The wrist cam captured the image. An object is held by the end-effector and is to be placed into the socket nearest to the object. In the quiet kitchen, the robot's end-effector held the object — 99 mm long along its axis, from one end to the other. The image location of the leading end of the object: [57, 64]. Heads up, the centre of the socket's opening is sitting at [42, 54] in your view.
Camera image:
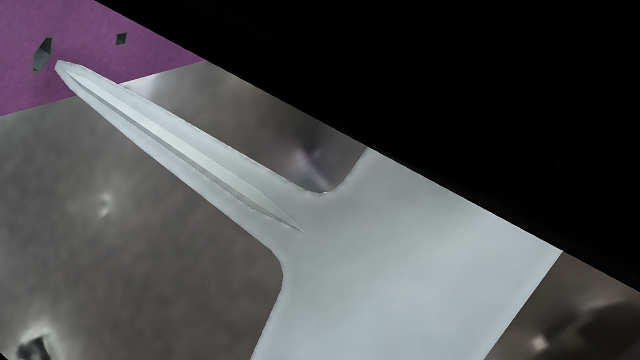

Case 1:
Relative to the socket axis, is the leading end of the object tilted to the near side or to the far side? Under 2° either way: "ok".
near side
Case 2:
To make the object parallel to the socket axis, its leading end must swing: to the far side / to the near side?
far side
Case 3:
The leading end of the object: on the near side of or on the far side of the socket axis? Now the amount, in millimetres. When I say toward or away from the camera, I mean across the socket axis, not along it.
near side, 0.9 mm
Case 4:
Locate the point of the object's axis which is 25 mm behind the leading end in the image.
[151, 127]
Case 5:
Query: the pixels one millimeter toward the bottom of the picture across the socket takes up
4.9
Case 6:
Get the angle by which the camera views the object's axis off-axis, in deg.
52°
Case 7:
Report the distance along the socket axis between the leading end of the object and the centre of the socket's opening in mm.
5.4 mm
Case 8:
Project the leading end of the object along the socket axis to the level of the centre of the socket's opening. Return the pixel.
[39, 52]
